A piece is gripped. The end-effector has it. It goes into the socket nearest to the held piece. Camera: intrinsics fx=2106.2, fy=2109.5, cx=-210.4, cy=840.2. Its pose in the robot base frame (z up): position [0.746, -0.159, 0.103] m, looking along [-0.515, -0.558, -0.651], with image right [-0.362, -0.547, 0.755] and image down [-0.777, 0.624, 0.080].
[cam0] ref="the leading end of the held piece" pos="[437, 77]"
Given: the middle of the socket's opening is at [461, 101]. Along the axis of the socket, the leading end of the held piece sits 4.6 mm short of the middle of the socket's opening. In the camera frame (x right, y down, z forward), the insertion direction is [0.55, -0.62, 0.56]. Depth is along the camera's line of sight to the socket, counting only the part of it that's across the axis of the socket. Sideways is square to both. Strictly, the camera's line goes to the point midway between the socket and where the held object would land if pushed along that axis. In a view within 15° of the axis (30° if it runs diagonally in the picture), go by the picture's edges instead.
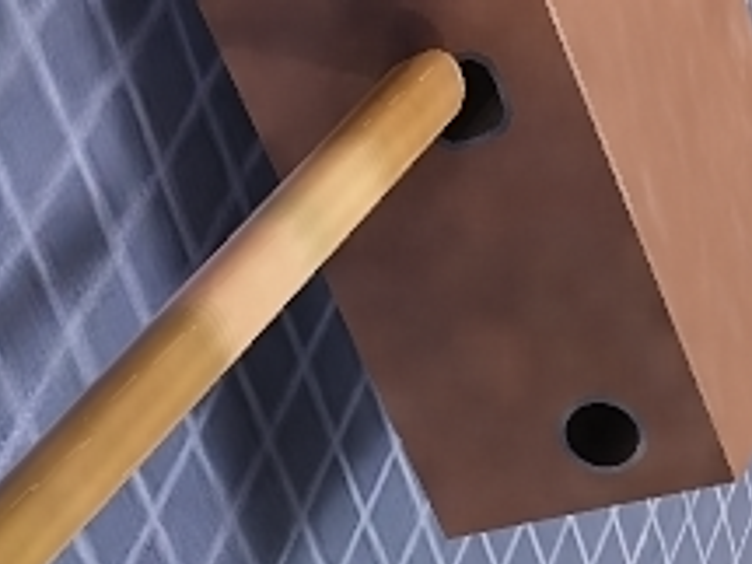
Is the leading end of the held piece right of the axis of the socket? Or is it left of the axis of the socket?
Left

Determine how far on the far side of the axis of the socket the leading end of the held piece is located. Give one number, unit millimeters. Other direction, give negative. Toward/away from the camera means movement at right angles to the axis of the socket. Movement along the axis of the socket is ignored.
-3.0

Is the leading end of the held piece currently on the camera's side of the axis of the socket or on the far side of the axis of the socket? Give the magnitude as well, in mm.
Camera's side, 3.0 mm

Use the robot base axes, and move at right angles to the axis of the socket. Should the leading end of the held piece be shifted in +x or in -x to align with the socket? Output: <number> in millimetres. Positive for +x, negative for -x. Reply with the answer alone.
-4.6

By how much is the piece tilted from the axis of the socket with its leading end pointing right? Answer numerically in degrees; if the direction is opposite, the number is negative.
1

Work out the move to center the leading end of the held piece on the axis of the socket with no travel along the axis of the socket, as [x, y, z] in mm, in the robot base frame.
[-4.6, 0.0, -0.2]

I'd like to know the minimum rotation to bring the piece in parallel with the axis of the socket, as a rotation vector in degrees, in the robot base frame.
[1, 0, 0]

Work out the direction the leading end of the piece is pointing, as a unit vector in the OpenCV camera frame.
[0.56, -0.62, 0.55]

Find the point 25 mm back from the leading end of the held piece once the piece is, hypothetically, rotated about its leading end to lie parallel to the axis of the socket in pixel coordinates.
[336, 190]

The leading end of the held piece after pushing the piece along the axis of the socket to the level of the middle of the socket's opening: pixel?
[454, 57]
